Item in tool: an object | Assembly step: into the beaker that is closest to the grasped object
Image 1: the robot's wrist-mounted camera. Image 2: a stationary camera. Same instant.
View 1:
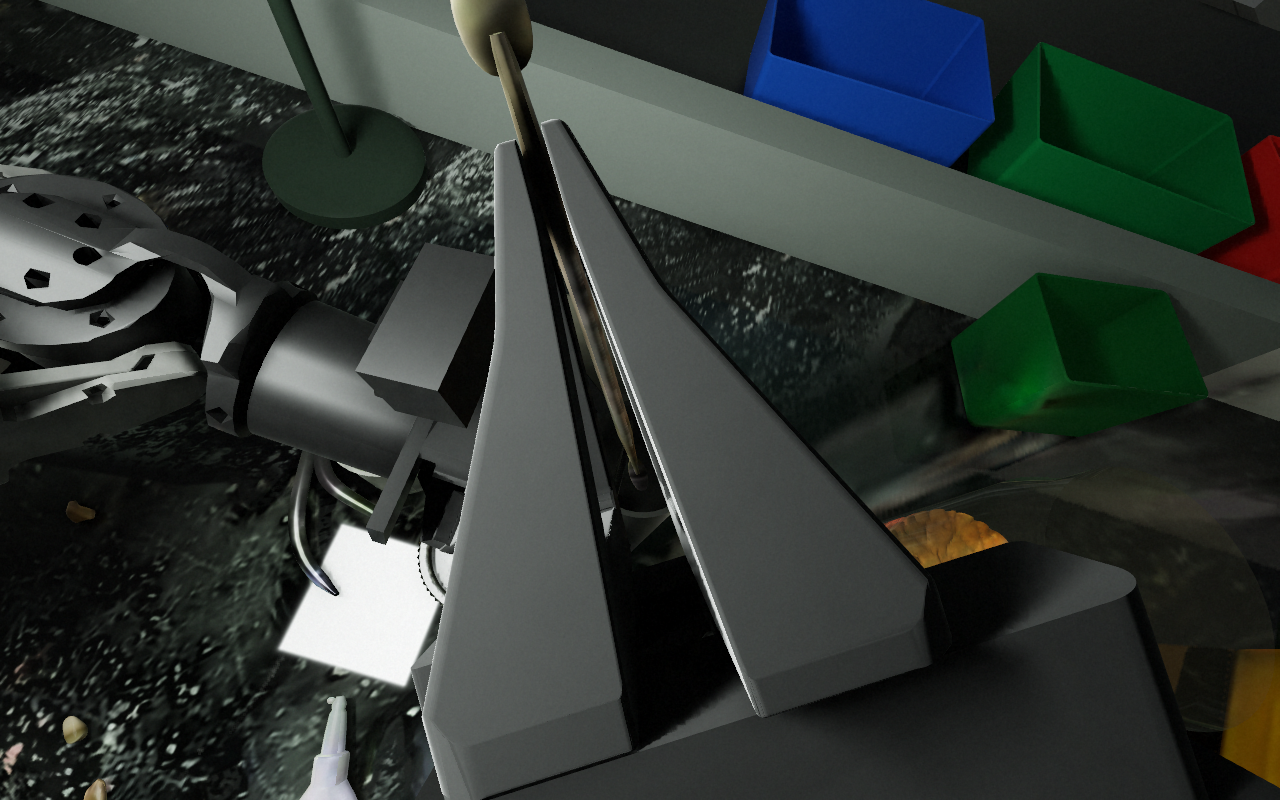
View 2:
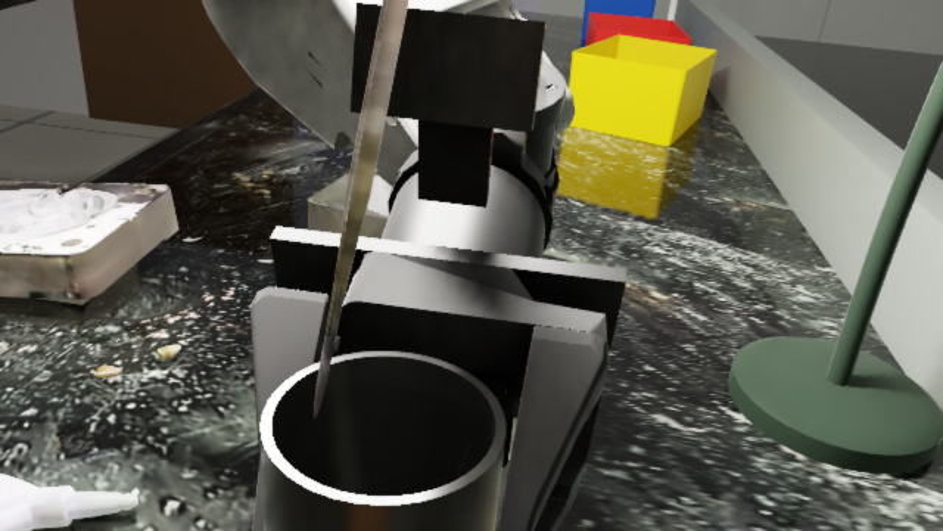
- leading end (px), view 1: (643, 490)
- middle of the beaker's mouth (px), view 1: (641, 456)
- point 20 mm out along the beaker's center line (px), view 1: (650, 439)
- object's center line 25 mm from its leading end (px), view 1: (633, 460)
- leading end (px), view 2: (314, 419)
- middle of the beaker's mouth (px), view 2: (385, 417)
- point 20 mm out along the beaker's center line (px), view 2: (389, 326)
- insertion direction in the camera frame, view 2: [-0.08, 0.90, 0.44]
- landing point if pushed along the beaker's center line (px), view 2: (314, 421)
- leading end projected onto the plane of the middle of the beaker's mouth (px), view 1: (643, 491)
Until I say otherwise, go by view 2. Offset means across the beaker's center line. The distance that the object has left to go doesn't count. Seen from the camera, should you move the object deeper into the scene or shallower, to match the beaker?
Deeper
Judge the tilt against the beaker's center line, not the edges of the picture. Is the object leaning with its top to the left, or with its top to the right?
Top to the right
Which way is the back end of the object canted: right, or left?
It's canted right.
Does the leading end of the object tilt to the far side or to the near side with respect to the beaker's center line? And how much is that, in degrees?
17° to the near side
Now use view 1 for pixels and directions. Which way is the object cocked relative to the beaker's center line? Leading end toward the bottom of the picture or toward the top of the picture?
down
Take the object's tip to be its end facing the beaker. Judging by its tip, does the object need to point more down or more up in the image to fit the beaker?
up
